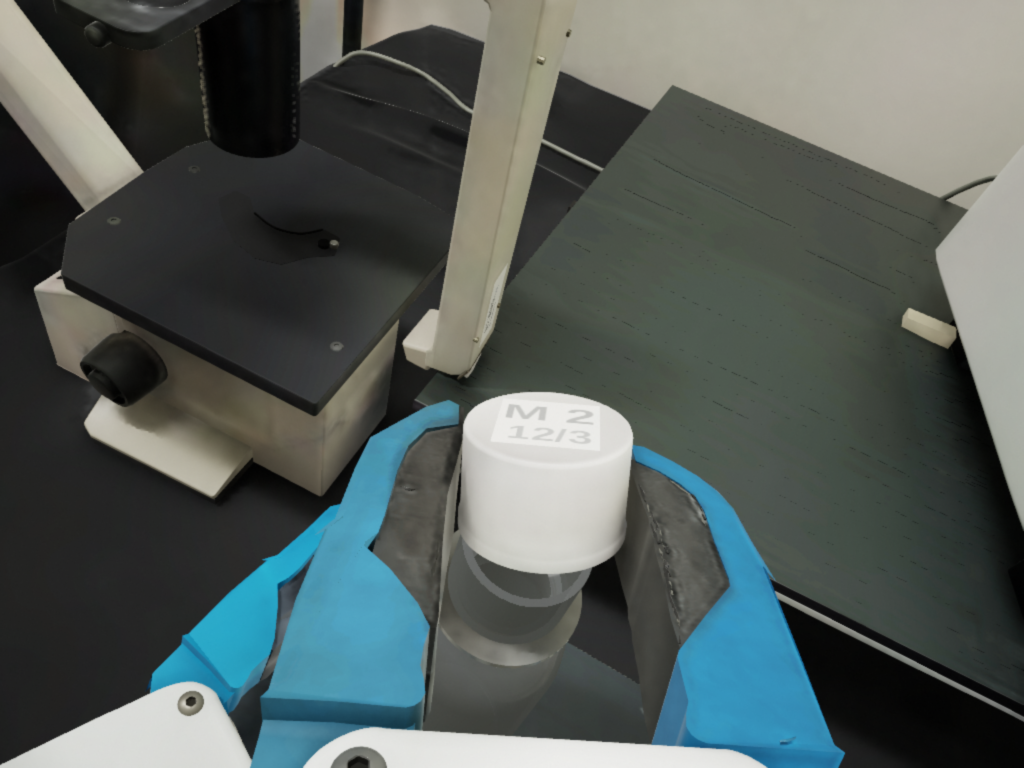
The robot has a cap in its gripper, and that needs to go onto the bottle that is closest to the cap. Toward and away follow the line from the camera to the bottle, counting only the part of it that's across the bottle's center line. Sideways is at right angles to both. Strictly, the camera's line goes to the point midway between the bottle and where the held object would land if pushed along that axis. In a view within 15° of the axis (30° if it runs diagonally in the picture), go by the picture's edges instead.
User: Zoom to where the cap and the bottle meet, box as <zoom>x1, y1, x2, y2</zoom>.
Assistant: <zoom>360, 420, 620, 680</zoom>
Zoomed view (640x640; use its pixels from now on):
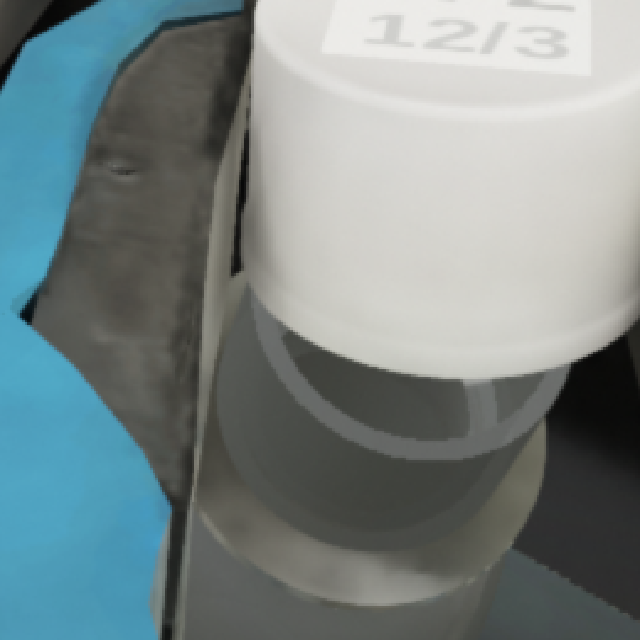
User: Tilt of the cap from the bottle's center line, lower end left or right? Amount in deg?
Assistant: right, 19°
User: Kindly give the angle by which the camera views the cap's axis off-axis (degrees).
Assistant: 57°
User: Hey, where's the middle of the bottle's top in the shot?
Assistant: (415, 301)
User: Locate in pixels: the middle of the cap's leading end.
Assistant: (447, 250)
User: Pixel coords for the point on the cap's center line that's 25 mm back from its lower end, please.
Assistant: (462, 26)
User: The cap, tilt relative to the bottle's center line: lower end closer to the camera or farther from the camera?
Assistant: closer
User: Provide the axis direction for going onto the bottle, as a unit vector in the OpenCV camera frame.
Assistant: [-0.22, 0.64, 0.74]
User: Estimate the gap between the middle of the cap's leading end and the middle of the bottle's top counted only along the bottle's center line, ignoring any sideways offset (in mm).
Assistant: 11.2 mm
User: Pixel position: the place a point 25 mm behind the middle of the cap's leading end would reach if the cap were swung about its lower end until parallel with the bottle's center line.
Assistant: (515, 112)
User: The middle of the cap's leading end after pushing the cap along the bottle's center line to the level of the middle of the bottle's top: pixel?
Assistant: (420, 303)
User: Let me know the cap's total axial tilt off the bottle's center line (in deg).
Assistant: 28°
